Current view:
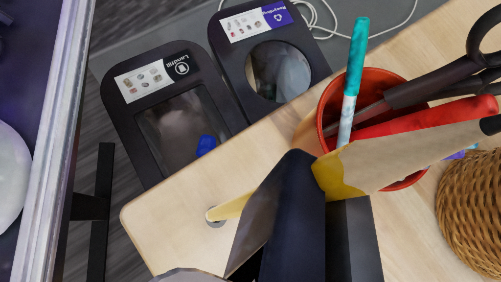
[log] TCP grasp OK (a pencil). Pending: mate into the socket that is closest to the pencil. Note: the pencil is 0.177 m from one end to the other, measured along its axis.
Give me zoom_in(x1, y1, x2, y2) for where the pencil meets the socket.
zoom_in(150, 170, 250, 270)
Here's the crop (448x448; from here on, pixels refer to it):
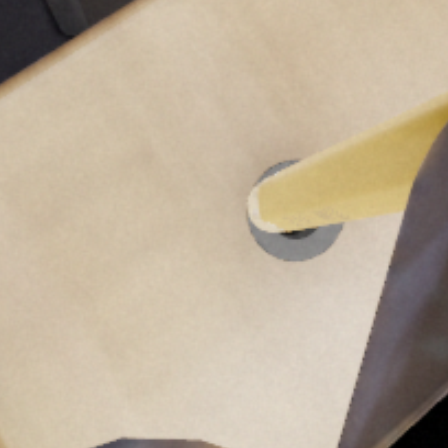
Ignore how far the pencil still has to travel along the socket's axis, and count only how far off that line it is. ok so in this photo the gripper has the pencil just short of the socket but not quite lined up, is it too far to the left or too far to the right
too far to the left
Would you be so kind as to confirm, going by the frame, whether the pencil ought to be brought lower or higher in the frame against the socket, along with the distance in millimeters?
Lower, 1 mm
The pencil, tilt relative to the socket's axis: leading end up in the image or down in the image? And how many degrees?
Down, 3°
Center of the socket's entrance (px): (296,210)
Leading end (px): (273,204)
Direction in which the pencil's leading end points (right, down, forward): [-0.26, 0.28, 0.92]
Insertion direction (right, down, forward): [-0.15, 0.24, 0.96]
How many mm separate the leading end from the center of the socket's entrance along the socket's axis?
Unclear when looking along the axis: about 21 to 45 mm. A side view would help.
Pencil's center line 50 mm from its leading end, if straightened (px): (285,206)
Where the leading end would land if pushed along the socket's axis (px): (269,204)
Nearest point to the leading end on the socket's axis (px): (306,211)
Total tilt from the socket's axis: 7°
